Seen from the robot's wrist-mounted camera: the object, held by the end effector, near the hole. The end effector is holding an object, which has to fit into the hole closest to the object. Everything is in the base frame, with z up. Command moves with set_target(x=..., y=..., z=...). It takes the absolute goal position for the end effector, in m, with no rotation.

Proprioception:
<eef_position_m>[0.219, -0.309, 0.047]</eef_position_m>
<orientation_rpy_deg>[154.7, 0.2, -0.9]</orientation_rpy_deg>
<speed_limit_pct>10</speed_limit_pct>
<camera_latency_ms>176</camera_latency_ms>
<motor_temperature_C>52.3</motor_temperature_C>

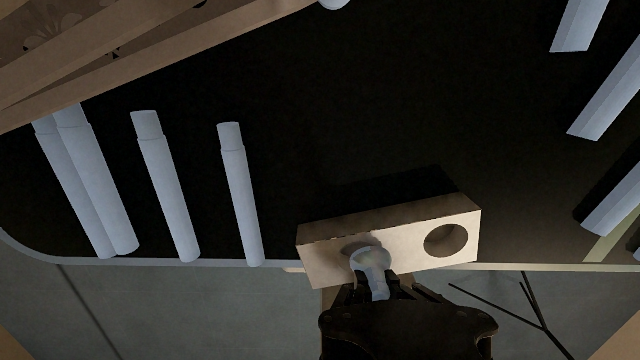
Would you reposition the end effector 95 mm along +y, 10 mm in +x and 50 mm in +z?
set_target(x=0.229, y=-0.214, z=0.097)
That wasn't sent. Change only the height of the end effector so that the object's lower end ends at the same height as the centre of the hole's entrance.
set_target(x=0.219, y=-0.309, z=0.043)
